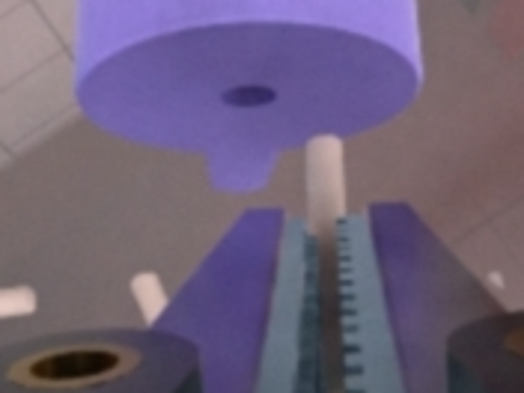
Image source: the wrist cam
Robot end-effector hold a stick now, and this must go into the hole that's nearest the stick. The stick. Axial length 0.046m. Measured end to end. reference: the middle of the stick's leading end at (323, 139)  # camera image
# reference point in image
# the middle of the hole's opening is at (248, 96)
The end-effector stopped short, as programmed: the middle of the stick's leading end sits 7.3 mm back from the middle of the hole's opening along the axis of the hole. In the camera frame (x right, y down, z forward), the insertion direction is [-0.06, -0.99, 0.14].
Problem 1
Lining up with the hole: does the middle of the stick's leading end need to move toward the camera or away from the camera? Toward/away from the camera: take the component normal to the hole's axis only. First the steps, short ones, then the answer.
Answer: Leading end at (323, 139), hole at (248, 96)
Gap along the axis ≈ 7.3 mm
Pushed straight in, it lands at (320, 82)
Its miss has a component of 10.7 px toward the camera
Scale that way ≈ 3.15 px/mm
Offset = 10.7 / 3.15 = 3.4 mm
So: Away
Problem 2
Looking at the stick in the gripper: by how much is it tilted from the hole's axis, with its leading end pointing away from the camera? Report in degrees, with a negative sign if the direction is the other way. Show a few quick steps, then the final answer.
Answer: If it were straight, the stick would be seen about 70° from end-on
It's seen about 69° from end-on
Its rear end leans 70 - 69 = 1° toward the camera, so its leading end points away from the camera
So: 1
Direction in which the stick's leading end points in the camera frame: [-0.05, -0.99, 0.16]
